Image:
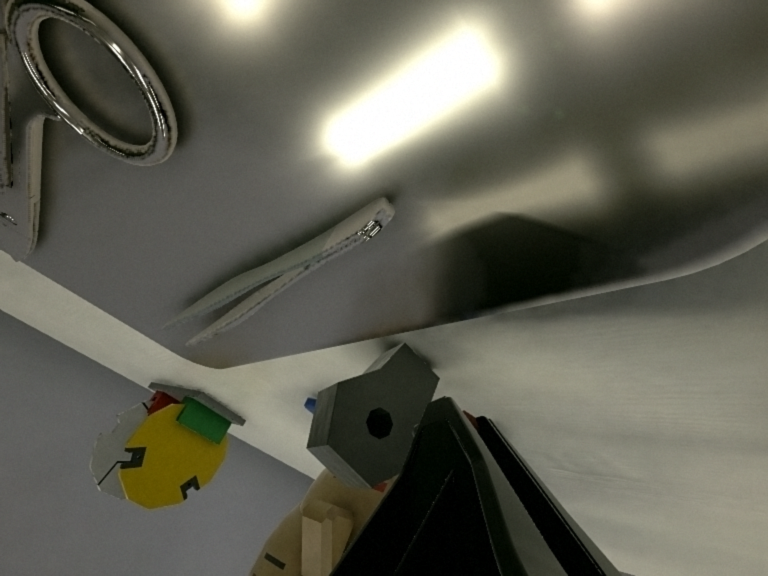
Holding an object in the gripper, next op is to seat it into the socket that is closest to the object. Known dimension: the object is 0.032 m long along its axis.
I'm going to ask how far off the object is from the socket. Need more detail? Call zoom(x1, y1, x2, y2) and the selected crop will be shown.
zoom(330, 390, 430, 490)
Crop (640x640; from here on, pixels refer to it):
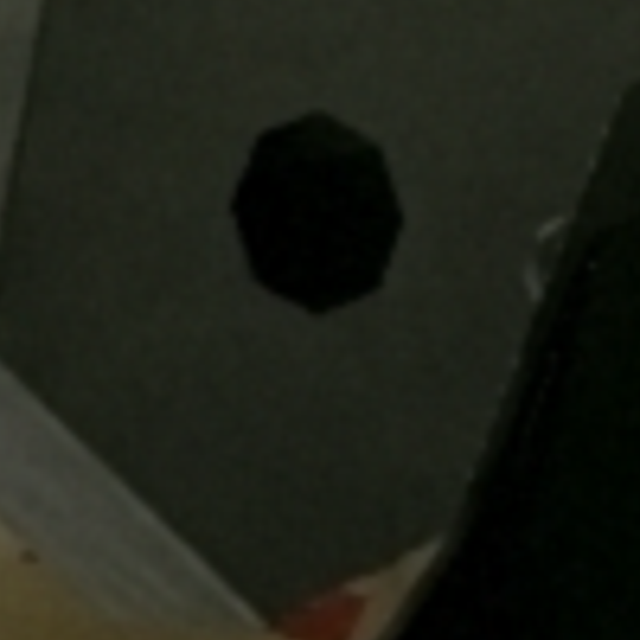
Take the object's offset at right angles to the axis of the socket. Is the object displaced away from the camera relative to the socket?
Yes
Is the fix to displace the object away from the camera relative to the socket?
No
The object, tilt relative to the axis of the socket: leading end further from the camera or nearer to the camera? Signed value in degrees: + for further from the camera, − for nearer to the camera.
-0.3
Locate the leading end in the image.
(537, 273)
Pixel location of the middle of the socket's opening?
(318, 211)
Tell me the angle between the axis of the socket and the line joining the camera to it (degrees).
28.4°
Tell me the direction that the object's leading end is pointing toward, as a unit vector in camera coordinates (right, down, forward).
[-0.49, 0.34, 0.81]
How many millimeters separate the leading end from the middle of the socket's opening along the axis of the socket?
20.0 mm
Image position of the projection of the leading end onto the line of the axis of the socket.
(466, 179)
